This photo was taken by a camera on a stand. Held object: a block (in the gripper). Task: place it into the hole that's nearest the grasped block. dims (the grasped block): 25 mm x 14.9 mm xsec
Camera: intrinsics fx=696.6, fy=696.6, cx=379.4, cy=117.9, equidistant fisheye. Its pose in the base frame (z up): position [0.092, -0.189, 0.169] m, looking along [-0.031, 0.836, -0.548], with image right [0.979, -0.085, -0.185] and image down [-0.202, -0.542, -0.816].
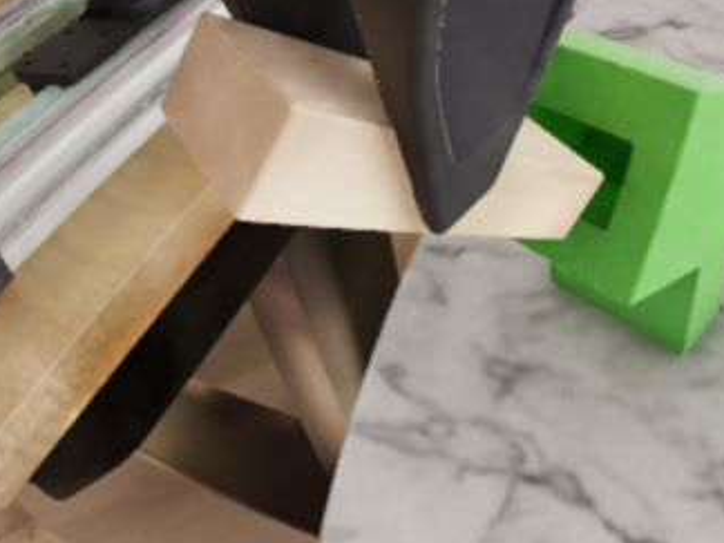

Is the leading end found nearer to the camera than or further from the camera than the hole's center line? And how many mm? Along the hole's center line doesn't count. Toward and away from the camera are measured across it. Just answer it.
nearer, 1.9 mm
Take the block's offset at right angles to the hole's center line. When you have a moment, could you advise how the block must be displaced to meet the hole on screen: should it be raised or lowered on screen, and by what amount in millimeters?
Raised, 1.1 mm
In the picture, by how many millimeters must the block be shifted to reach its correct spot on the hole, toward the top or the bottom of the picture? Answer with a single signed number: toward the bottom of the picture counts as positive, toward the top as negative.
-1.1 mm
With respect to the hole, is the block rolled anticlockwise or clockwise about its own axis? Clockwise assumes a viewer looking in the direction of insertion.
clockwise
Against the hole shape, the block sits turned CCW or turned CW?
CW
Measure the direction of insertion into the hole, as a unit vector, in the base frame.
[0.72, 0.52, -0.47]
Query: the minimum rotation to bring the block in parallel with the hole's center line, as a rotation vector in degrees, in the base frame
[7, -10, -1]
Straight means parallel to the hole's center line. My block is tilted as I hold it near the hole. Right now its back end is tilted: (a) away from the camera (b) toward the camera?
b
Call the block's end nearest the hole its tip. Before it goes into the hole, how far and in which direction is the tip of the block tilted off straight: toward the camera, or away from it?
7° away from the camera
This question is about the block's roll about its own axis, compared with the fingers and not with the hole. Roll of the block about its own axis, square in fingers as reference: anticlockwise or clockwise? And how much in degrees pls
clockwise, 12°
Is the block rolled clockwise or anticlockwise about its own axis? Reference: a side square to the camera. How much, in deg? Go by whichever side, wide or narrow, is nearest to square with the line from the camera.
clockwise, 24°
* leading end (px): [539, 172]
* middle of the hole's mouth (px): [563, 162]
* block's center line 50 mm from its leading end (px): [362, 136]
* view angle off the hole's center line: 34°
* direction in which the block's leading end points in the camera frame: [0.67, 0.16, 0.72]
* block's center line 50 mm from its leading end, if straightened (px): [338, 205]
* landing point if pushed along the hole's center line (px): [571, 166]
